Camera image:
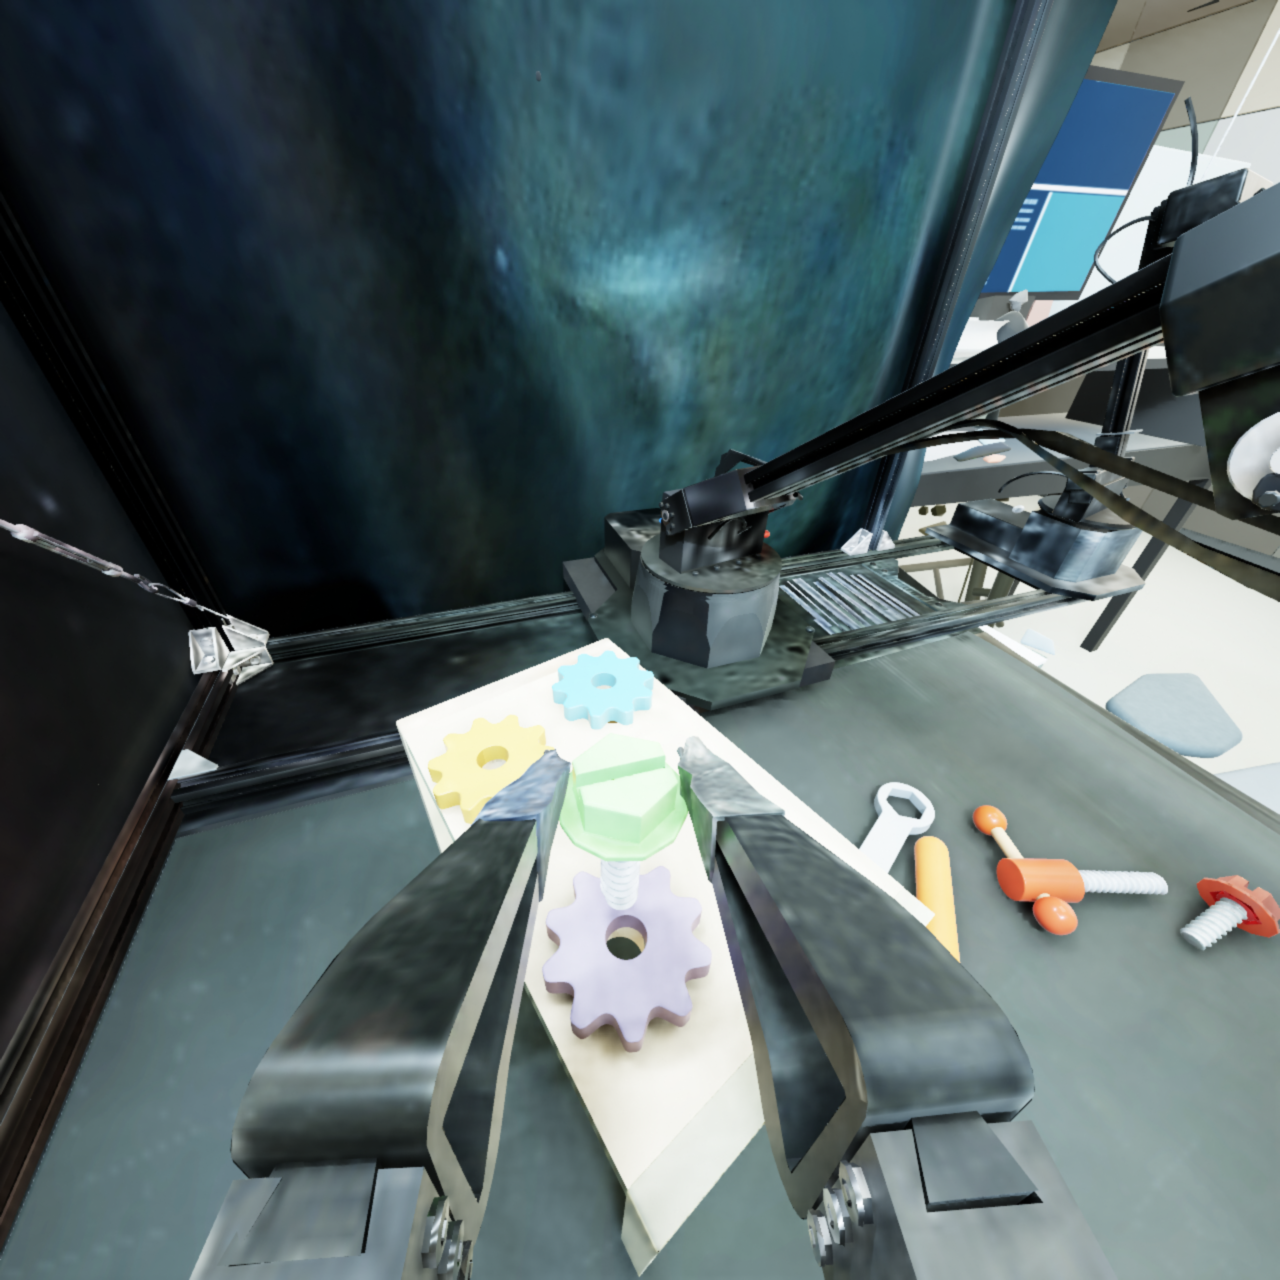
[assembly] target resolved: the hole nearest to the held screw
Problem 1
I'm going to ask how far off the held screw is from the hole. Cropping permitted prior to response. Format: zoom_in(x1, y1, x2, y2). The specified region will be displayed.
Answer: zoom_in(510, 800, 740, 1030)
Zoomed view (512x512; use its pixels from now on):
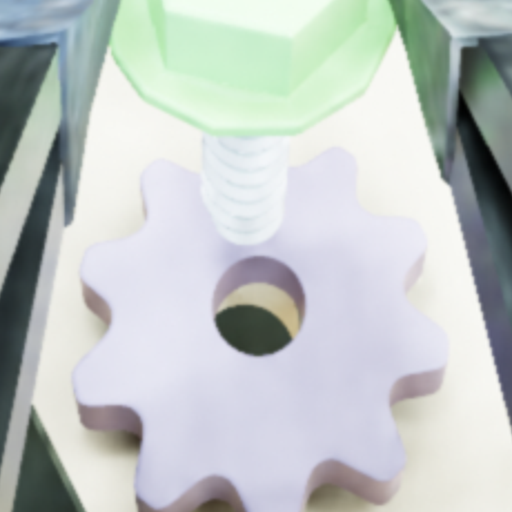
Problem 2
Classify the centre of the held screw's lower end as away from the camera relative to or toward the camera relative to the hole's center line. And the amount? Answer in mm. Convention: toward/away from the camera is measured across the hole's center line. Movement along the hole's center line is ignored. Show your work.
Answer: Leading end at (246, 207), hole at (258, 303)
Gap along the axis ≈ 9.1 mm
Pushed straight in, it lands at (246, 239)
Its miss has a component of 64.2 px away from the camera
Scale that way ≈ 7.14 px/mm
Offset = 64.2 / 7.14 = 9.0 mm
Answer: away, 9.0 mm
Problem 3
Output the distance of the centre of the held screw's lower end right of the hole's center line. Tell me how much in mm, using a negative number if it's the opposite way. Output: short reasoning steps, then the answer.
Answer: Leading end at (246, 207), hole at (258, 303)
Gap along the axis ≈ 9.1 mm
Pushed straight in, it lands at (246, 239)
Its miss has a component of 12.9 px left
Scale that way ≈ 6.85 px/mm
Offset = 12.9 / 6.85 = 1.9 mm
Answer: -1.9
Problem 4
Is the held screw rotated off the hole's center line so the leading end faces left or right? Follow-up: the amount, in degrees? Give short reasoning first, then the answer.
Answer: Leading end at (246, 207)
30 mm back along its center line: (252, 87)
If it were straight, that would be at (247, 86)
The difference has a component of 5.2 px right
At about 7.77 px/mm, that's 5.2 / 7.77 = 0.7 mm
Its back end leans asin(0.7 / 30) = 1° that way, so its leading end points left
Answer: left, 1°
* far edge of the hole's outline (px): (259, 255)
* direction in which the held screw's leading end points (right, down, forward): [-0.05, 0.81, 0.58]
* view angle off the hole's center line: 24°
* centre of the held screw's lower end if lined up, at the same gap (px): (259, 272)
